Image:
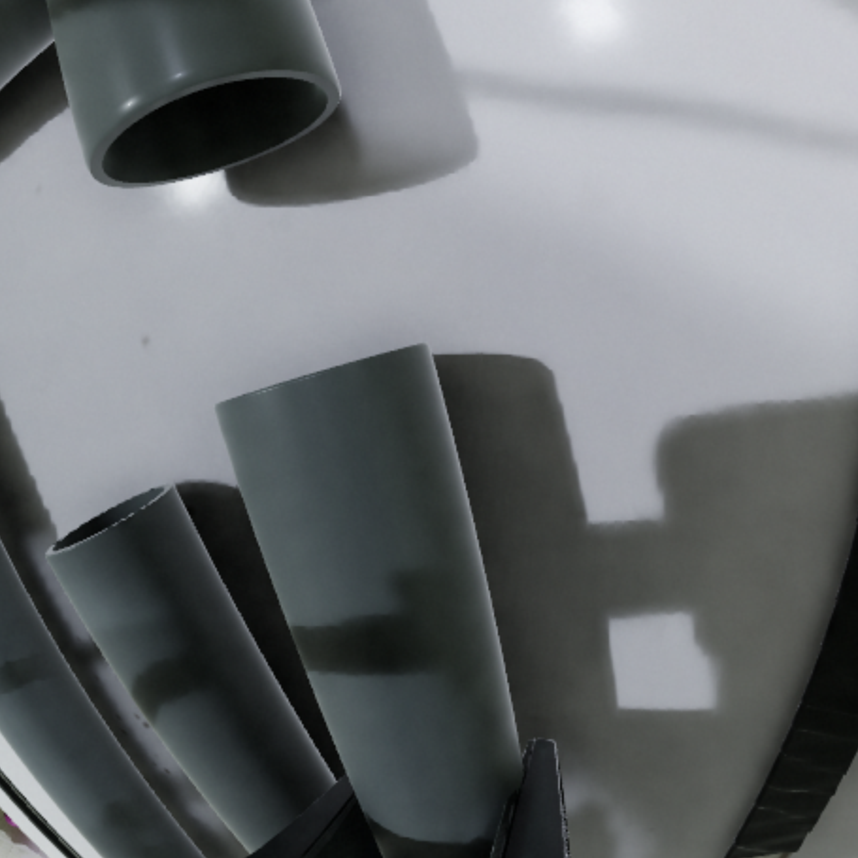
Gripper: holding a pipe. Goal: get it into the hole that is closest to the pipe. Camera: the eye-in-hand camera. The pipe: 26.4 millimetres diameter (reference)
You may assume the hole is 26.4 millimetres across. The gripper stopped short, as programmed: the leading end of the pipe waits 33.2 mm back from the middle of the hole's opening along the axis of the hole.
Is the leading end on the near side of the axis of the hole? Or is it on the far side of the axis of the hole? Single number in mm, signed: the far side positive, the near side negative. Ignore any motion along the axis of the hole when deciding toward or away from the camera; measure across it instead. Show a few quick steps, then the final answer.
Leading end at (319, 371), hole at (215, 133)
Gap along the axis ≈ 33.2 mm
Pushed straight in, it lands at (238, 117)
Its miss has a component of 8.1 px to the near side
Scale that way ≈ 2.83 px/mm
Offset = 8.1 / 2.83 = 2.9 mm
So: -2.9
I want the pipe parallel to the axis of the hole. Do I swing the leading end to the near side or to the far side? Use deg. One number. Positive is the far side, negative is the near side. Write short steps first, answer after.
If it were straight, the pipe would be seen about 95° from end-on
It's seen about 90° from end-on
Its tail end leans 95 - 90 = 5° to the near side, so its leading end points to the far side
So: -5
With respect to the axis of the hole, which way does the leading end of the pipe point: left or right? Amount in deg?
1° right
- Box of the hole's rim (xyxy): [105, 77, 324, 180]
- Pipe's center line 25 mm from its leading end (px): (376, 563)
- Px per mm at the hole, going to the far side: 2.7
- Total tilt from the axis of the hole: 5°
